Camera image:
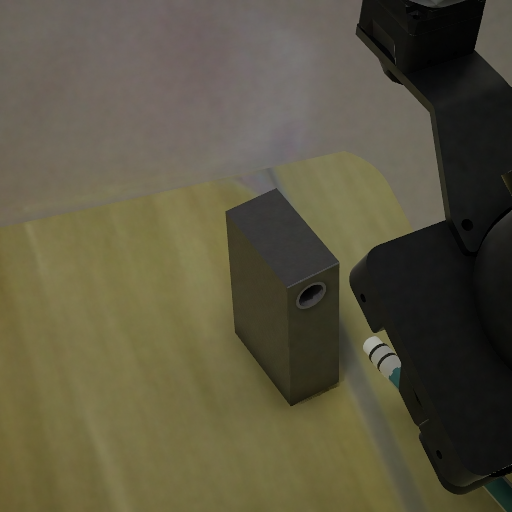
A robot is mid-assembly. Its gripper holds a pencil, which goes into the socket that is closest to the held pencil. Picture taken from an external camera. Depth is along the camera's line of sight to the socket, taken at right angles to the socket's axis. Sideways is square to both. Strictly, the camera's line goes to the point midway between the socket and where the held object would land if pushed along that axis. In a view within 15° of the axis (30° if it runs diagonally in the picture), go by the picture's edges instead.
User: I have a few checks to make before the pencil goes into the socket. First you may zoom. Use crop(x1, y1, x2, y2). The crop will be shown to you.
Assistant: crop(270, 180, 450, 360)
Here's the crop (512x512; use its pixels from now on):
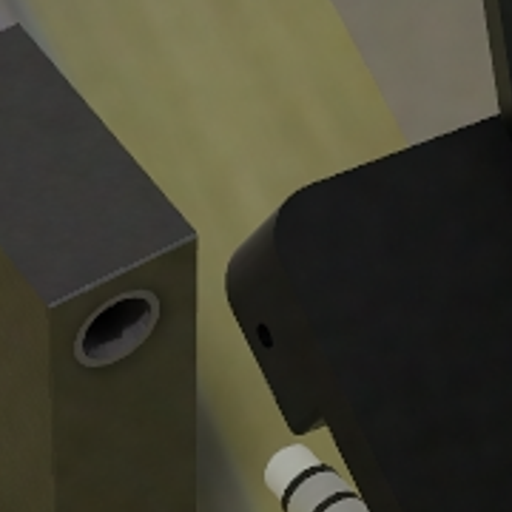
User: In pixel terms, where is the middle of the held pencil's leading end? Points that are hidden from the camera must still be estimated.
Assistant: (284, 463)
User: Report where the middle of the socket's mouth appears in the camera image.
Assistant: (117, 328)
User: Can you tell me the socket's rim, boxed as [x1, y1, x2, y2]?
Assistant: [82, 297, 151, 359]
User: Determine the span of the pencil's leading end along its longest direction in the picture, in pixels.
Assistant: 54 px
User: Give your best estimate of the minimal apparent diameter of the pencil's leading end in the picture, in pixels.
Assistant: 31 px
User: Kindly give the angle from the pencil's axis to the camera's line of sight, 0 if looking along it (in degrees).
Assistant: 55°
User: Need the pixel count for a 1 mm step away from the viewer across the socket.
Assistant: 4.4
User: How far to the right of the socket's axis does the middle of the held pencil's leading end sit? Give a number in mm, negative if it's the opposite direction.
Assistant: 5.3
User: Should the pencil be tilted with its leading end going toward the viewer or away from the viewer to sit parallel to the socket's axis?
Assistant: toward
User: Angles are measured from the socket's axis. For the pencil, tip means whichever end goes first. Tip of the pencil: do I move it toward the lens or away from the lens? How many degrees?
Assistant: Toward the lens, 5°
